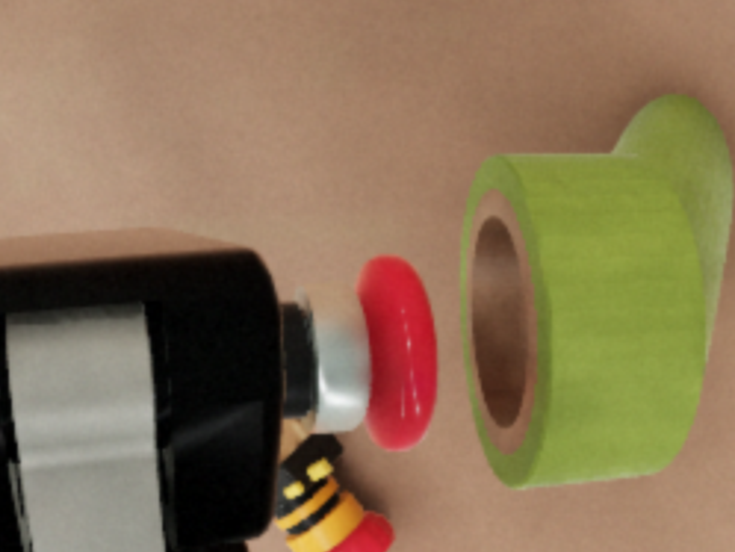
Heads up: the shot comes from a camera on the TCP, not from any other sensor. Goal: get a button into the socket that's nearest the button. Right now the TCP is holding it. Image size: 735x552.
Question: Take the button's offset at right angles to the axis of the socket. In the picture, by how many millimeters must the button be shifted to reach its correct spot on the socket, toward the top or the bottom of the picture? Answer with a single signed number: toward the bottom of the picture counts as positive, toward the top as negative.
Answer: -4.9 mm
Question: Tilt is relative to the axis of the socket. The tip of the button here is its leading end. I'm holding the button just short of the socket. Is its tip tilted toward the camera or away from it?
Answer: Away from the camera.
